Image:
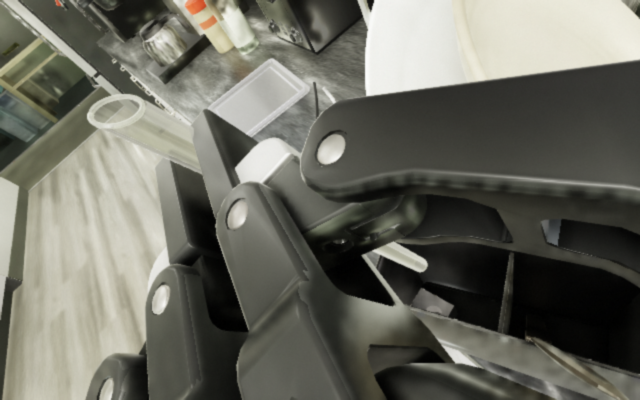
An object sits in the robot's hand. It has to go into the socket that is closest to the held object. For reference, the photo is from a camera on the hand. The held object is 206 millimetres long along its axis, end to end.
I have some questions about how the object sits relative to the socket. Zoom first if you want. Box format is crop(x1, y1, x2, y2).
crop(360, 230, 490, 360)
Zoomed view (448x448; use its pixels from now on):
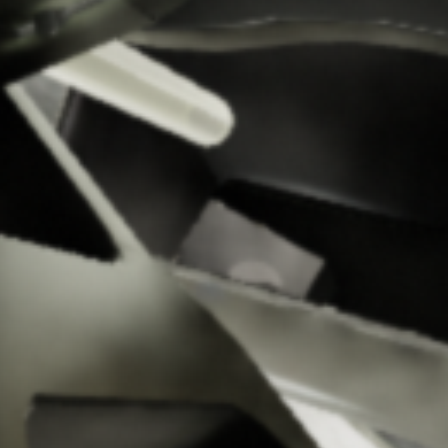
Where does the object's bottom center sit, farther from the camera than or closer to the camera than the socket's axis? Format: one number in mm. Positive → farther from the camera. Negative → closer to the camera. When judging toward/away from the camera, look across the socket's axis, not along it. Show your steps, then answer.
Bottom at (207,120), socket at (252,287)
Gap along the axis ≈ 93.9 mm
Pushed straight in, it lands at (279,260)
Its miss has a component of 12.9 px farther from the camera
Scale that way ≈ 3.98 px/mm
Offset = 12.9 / 3.98 = 3.2 mm
Answer: 3.2
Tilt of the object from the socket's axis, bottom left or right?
Right
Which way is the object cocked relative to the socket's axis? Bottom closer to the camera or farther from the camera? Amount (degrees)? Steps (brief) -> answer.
Bottom at (207,120)
50 mm back along its center line: (110,71)
If it were straight, that would be at (148,5)
The difference has a component of 36.8 px closer to the camera
At about 5.24 px/mm, that's 36.8 / 5.24 = 7.0 mm
Its top leans asin(7.0 / 50) = 8° that way, so its bottom points farther from the camera
Answer: Farther, 8°
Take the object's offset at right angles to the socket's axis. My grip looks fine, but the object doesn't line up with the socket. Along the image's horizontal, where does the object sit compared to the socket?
To the right of it.
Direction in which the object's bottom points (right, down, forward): [0.57, 0.32, 0.76]
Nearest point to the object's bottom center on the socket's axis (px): (172,155)
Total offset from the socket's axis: 10.1 mm
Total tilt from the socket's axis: 15°
